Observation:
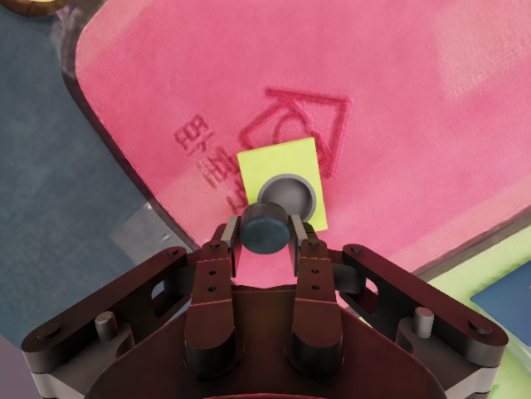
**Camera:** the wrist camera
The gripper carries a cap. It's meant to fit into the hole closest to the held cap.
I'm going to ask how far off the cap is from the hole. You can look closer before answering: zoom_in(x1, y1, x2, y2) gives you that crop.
zoom_in(180, 110, 360, 290)
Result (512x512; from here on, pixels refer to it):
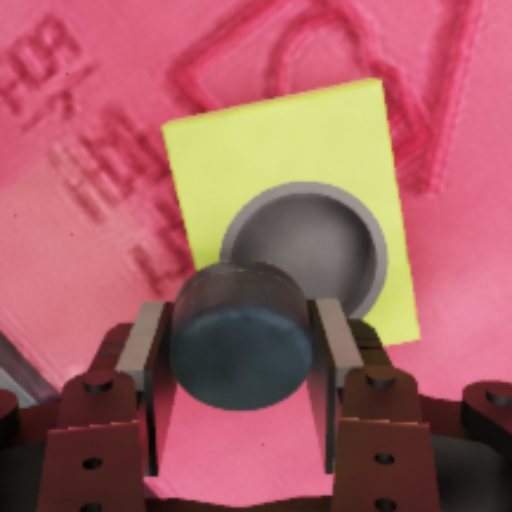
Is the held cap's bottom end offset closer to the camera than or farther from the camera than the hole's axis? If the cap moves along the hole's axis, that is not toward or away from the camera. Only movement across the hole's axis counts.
farther
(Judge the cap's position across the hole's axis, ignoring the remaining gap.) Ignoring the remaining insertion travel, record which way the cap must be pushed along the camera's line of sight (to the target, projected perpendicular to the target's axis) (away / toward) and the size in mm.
Toward, 7.5 mm
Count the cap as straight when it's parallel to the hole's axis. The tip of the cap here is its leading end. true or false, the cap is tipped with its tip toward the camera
true
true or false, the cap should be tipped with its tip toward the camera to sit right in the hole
false
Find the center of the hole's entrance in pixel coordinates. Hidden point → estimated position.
(303, 264)
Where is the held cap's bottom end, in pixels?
(240, 312)
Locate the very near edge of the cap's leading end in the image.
(234, 257)
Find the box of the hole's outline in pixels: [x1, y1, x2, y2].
[230, 193, 376, 331]
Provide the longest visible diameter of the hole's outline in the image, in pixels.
146 px
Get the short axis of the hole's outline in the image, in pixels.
138 px
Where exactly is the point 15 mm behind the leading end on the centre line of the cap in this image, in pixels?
(240, 357)
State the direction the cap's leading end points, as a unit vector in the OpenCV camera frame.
[-0.01, -0.57, 0.82]
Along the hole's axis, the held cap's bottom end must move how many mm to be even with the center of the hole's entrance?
10.3 mm
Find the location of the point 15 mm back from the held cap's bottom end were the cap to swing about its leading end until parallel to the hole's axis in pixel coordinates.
(239, 338)
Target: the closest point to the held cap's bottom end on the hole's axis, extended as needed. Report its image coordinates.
(306, 277)
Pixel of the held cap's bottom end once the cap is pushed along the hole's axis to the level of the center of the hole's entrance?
(241, 297)
